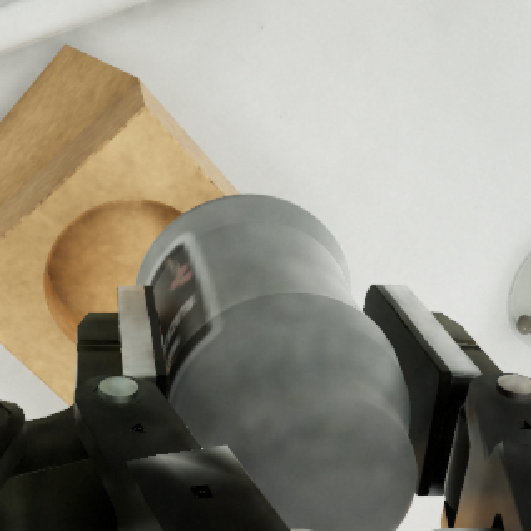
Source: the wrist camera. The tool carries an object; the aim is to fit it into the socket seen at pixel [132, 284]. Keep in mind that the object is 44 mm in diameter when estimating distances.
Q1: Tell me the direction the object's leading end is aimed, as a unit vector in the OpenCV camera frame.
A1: [-0.06, -0.44, 0.89]
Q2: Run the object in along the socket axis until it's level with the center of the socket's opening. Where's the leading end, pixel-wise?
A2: [211, 214]
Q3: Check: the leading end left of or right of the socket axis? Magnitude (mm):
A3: Right, 24 mm
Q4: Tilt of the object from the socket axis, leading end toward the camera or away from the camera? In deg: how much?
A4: 0 degrees
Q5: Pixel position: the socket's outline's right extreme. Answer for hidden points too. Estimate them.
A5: [218, 265]
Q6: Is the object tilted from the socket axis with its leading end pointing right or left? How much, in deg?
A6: Left, 1 degree
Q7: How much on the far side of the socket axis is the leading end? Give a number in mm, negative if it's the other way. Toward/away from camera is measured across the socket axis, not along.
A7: -14
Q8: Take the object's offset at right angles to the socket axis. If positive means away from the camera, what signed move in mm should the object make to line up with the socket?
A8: +14 mm
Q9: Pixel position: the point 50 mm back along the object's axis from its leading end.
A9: [290, 423]
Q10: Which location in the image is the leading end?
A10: [240, 297]
